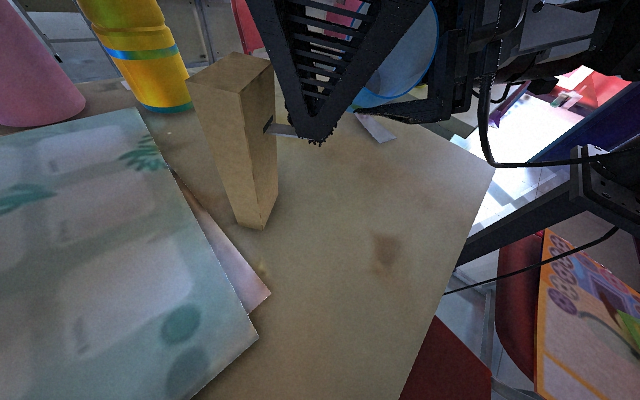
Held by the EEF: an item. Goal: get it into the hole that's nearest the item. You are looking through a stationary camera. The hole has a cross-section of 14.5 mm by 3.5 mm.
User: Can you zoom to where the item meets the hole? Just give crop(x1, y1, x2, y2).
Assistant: crop(200, 90, 300, 190)
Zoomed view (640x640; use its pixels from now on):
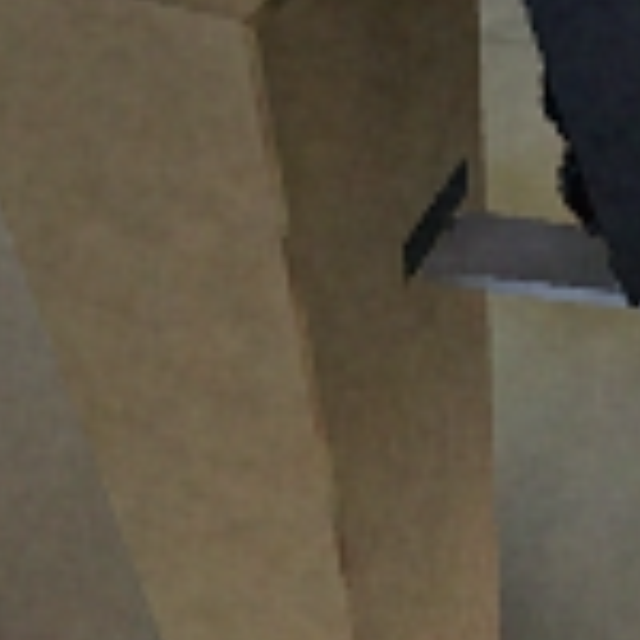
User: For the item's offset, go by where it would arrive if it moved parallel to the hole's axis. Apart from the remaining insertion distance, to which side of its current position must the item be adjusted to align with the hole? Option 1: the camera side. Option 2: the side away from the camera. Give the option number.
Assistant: 2
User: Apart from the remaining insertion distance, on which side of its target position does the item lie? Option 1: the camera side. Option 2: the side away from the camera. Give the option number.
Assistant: 1
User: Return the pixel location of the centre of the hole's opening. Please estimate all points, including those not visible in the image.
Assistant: [437, 218]
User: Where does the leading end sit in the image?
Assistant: [441, 245]
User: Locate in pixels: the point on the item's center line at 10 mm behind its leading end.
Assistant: [544, 258]
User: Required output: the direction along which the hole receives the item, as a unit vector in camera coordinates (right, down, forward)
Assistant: [-0.97, -0.23, -0.01]
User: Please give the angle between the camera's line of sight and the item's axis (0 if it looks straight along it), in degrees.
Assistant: 69 degrees
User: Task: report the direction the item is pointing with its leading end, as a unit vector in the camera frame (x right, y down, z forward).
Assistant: [-0.99, -0.15, 0.07]
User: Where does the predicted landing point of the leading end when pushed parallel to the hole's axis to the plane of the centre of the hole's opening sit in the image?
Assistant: [417, 239]
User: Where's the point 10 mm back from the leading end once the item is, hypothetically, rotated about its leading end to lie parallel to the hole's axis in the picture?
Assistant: [544, 269]
